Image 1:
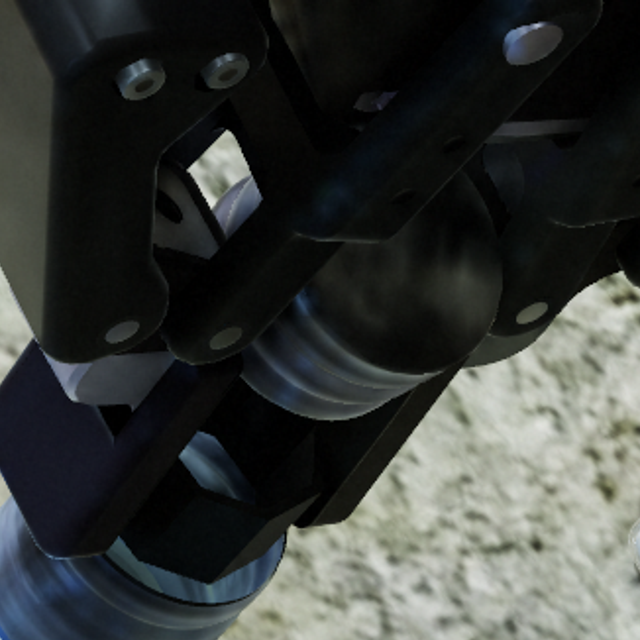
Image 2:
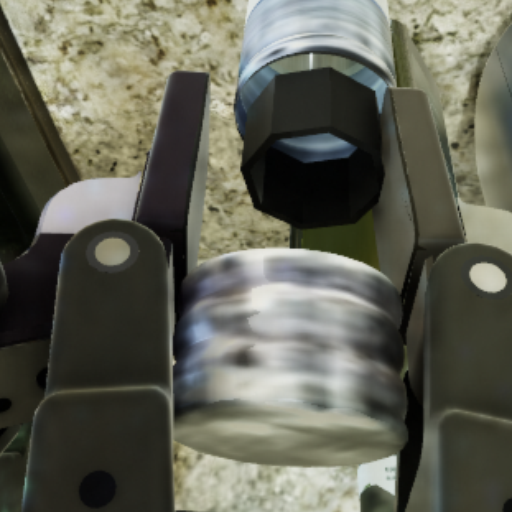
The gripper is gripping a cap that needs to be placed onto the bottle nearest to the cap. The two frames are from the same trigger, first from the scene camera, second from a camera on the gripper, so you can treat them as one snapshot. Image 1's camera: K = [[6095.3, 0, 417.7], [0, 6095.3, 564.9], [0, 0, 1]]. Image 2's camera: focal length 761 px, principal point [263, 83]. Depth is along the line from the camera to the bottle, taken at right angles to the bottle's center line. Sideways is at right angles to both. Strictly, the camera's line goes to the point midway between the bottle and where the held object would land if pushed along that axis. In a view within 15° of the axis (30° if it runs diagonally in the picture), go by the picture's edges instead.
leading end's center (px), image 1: [304, 296]
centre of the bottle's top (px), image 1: [237, 427]
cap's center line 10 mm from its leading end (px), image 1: [354, 267]
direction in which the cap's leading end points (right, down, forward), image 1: [-0.57, 0.29, 0.77]
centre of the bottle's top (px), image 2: [315, 180]
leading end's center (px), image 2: [289, 295]
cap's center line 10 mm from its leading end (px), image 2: [286, 371]
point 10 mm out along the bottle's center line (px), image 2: [314, 228]
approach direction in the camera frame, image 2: [0.06, -0.62, 0.78]
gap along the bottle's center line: 24.5 mm
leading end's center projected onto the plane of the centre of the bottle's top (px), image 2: [295, 166]
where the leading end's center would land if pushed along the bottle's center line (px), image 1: [204, 409]
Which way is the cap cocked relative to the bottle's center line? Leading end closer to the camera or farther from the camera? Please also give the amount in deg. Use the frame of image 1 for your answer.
7° farther
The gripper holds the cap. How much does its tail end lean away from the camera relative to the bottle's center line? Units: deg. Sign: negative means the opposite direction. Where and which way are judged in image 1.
-7
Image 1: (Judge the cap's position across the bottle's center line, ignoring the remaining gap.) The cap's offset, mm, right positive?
-4.3 mm
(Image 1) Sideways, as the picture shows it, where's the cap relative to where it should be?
Too far left
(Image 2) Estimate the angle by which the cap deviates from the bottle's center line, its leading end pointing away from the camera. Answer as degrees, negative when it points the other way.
-13
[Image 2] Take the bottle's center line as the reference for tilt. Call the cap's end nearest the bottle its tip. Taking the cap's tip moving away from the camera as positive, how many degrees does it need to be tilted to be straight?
13°
